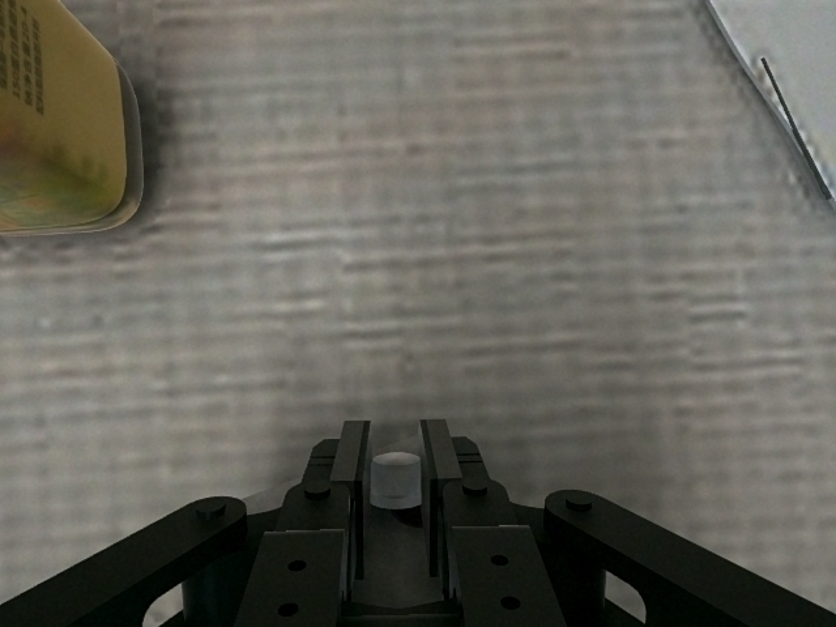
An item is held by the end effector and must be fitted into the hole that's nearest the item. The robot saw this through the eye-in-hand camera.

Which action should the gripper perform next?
Tilt the item's rear end 23.4° to the near side, pivoting on its leading end. Move the item 0.007 m right and 0.002 m to the far side. Then guide it straight in.
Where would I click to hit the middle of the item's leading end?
[396, 499]
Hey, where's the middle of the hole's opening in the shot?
[422, 504]
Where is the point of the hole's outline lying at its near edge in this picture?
[423, 525]
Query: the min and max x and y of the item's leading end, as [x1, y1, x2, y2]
[368, 490, 424, 509]
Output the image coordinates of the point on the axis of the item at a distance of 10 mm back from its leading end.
[396, 460]
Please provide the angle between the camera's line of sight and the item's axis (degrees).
70.8°
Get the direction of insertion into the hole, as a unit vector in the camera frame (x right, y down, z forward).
[0.00, 0.90, 0.43]
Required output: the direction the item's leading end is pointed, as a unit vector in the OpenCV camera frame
[0.00, 1.00, 0.04]
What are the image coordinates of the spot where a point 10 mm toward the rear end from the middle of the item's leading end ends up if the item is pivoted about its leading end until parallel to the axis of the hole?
[395, 468]
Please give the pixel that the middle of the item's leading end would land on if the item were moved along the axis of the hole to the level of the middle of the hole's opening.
[396, 510]
